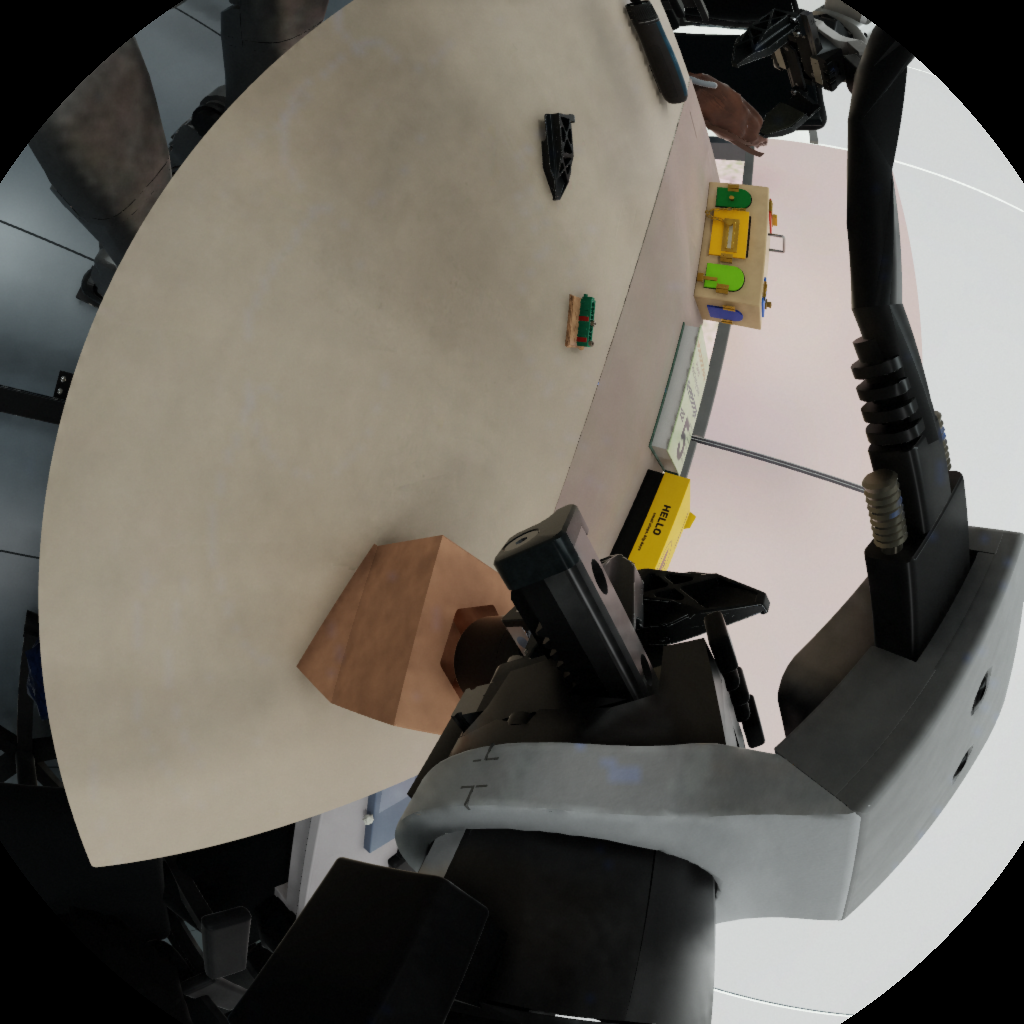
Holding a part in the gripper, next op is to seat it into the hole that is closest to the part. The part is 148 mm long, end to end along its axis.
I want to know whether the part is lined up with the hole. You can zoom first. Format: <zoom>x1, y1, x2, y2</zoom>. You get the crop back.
<zoom>300, 390, 900, 990</zoom>
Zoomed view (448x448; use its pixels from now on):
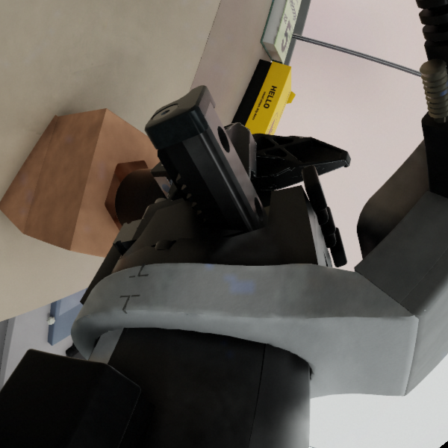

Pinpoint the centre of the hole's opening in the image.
(134, 197)

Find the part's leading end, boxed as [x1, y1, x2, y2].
[113, 169, 167, 235]

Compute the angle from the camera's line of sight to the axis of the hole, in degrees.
50

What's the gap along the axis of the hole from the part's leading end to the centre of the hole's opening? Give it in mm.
8.8 mm

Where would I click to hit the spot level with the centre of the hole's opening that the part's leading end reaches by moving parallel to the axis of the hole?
(133, 201)

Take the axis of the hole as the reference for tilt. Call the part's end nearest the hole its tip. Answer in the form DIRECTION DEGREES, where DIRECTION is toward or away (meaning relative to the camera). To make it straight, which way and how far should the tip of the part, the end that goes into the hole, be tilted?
toward 13
